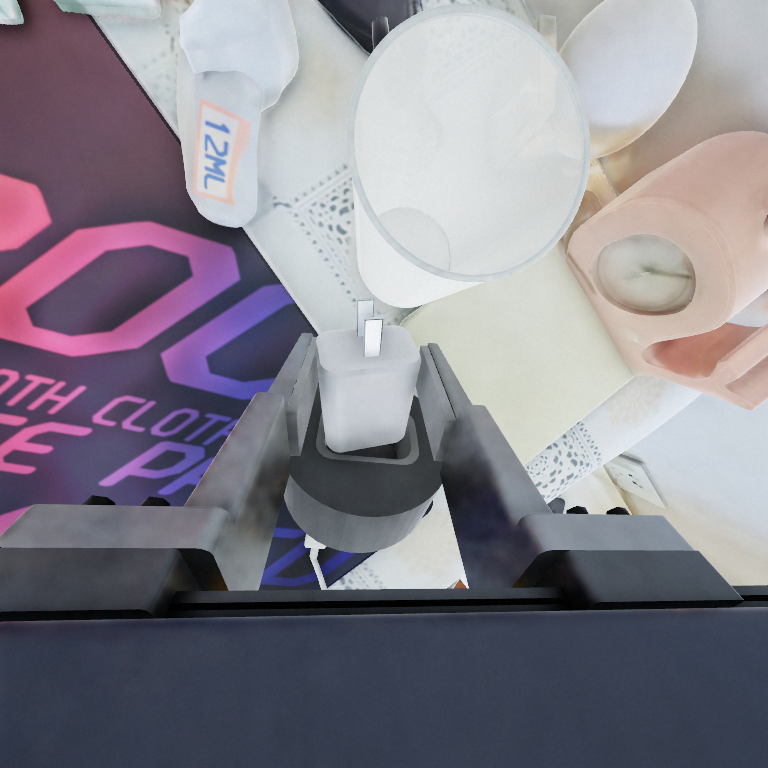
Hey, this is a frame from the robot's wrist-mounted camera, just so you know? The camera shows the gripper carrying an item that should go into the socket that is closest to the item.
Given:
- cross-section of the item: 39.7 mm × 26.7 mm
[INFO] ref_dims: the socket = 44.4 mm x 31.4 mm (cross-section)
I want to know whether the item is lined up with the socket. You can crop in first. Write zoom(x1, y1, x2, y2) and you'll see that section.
zoom(280, 250, 570, 540)
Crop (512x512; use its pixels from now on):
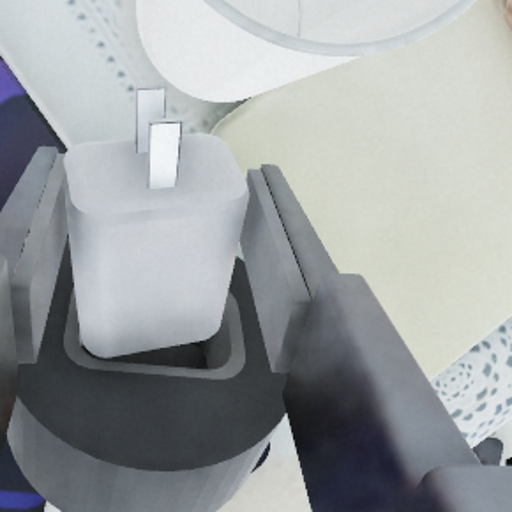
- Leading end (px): [147, 314]
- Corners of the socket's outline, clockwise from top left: [88, 275], [224, 290], [234, 372], [75, 358]
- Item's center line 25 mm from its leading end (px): [150, 257]
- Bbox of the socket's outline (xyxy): [75, 275, 234, 372]
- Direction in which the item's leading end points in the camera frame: [-0.08, 0.70, 0.71]
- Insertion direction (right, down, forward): [-0.19, 0.75, 0.64]
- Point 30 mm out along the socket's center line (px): [174, 247]
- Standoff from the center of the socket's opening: 3 mm
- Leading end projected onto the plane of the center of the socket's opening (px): [146, 321]

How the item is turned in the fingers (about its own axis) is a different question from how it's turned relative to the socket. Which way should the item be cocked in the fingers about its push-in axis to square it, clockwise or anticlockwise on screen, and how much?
clockwise, 13°

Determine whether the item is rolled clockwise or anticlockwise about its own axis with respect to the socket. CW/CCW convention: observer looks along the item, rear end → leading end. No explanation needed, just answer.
Anticlockwise

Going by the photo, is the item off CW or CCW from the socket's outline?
It's off 13° CCW.

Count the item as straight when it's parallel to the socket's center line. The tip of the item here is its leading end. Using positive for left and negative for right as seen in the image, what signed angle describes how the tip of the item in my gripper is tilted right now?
-5°

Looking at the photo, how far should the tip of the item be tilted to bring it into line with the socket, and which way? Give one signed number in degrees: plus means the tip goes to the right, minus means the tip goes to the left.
-5°

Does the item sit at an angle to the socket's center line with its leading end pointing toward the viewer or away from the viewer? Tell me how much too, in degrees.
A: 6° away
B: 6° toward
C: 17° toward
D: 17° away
A

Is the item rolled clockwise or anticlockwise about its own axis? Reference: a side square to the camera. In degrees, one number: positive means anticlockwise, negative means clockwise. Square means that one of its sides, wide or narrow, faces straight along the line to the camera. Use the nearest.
14

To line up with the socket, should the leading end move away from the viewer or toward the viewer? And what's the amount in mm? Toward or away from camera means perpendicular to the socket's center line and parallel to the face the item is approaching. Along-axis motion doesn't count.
1 mm away
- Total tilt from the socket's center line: 8°
